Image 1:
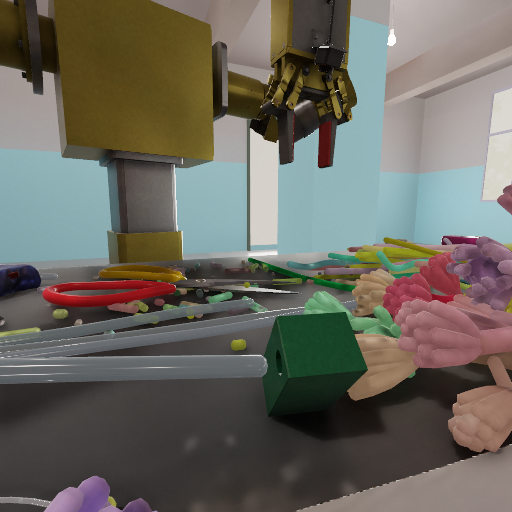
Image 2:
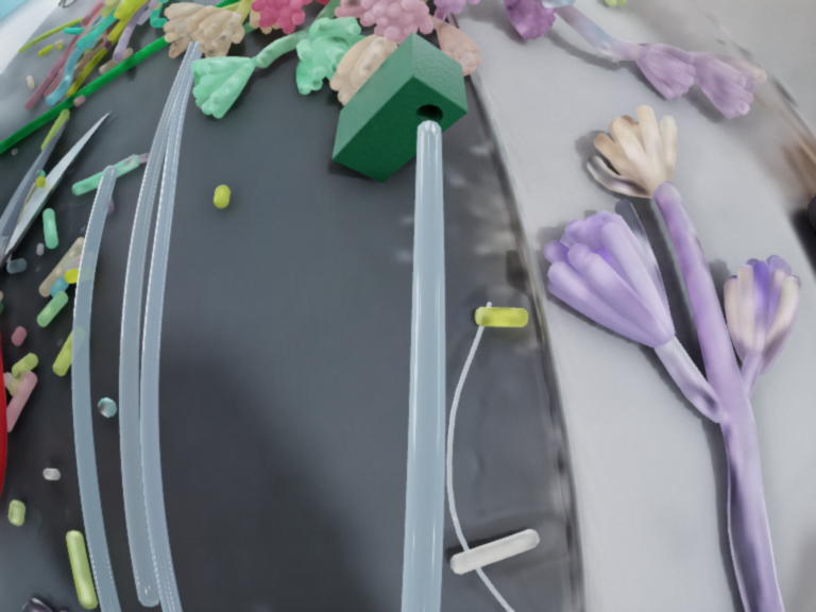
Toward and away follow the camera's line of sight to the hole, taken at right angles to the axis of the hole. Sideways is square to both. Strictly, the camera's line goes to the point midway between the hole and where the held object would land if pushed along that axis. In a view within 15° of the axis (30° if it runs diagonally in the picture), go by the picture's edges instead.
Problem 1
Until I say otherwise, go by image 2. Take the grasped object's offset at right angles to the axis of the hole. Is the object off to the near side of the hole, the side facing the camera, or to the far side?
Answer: far

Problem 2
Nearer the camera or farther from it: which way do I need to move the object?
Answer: Nearer the camera.

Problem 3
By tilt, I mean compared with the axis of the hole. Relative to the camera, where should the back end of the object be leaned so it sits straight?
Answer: Away from the camera

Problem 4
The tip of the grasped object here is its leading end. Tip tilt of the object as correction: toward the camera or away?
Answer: As correction, the tip should be tilted 4° toward the camera.
